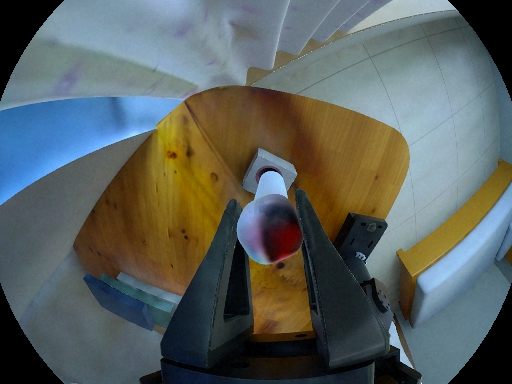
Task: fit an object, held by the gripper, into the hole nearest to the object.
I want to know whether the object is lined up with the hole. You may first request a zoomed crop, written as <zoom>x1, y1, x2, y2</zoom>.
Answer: <zoom>210, 130, 350, 270</zoom>
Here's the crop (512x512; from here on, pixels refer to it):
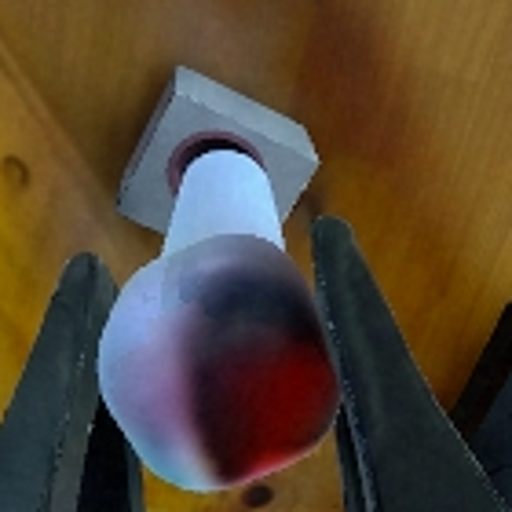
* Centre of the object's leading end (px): (226, 192)
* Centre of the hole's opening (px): (216, 175)
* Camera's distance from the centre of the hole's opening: 21.1 cm
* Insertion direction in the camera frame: [0.04, -0.44, 0.90]
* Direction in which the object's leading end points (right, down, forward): [0.08, -0.29, 0.96]
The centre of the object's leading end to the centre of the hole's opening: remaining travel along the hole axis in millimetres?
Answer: Unclear from this far: roughly 17 to 40 mm. A closer look would settle it.
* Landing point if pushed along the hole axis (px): (222, 160)
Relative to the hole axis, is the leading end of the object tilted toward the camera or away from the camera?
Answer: Away
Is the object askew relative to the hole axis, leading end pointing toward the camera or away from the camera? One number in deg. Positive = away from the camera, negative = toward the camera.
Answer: 10
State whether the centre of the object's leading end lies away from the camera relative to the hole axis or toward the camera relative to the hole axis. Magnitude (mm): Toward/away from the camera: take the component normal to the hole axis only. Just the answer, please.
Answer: 5 mm toward
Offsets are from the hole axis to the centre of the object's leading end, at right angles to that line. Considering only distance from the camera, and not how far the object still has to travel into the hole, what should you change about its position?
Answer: Move it farther from the camera
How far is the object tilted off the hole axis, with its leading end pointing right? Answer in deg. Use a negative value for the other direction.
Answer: 1
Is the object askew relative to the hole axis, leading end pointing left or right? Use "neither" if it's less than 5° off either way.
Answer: neither
